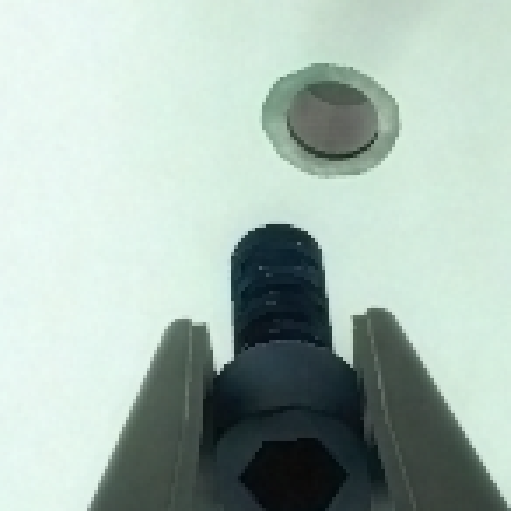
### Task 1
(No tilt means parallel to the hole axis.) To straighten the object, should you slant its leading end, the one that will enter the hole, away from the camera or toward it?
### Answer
toward
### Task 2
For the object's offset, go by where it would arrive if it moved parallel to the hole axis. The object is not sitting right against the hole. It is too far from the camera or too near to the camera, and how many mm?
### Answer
Too far from the camera, by 2 mm.
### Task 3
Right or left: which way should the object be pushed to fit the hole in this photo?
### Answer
It should be pushed to the right.
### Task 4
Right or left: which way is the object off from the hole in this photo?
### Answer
It's off to the left.
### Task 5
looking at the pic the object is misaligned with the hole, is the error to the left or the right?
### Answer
to the left
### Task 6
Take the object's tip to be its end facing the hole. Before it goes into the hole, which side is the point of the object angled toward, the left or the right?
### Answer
It's angled toward the left.
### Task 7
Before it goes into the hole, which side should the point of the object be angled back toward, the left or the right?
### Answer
It should be angled back toward the right.
